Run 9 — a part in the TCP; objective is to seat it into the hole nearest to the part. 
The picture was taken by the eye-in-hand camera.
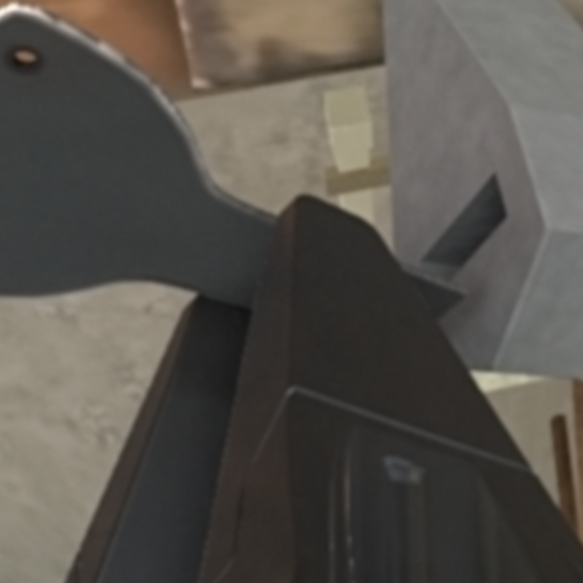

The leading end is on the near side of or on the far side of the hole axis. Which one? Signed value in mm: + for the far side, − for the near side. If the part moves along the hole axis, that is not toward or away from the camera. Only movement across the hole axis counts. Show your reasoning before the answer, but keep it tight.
Leading end at (435, 319), hole at (461, 240)
Gap along the axis ≈ 5.0 mm
Pushed straight in, it lands at (468, 323)
Its miss has a component of 17.6 px to the near side
Scale that way ≈ 3.91 px/mm
Offset = 17.6 / 3.91 = 4.5 mm
=> -4.5
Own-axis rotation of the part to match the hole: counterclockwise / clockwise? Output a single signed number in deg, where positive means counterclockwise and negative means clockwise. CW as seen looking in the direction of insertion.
0
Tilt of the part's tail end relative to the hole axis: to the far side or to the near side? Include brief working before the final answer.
If it were straight, the part would be seen about 60° from end-on
It's seen about 57° from end-on
Its tail end leans 60 - 57 = 3° to the near side, so its leading end points to the far side
=> near side
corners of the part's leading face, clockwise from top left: (402, 341), (468, 287), (470, 295), (403, 349)
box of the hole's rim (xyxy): [419, 171, 507, 304]
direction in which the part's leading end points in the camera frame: [0.87, 0.30, 0.40]
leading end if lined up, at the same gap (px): (429, 235)
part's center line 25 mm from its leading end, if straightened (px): (253, 299)
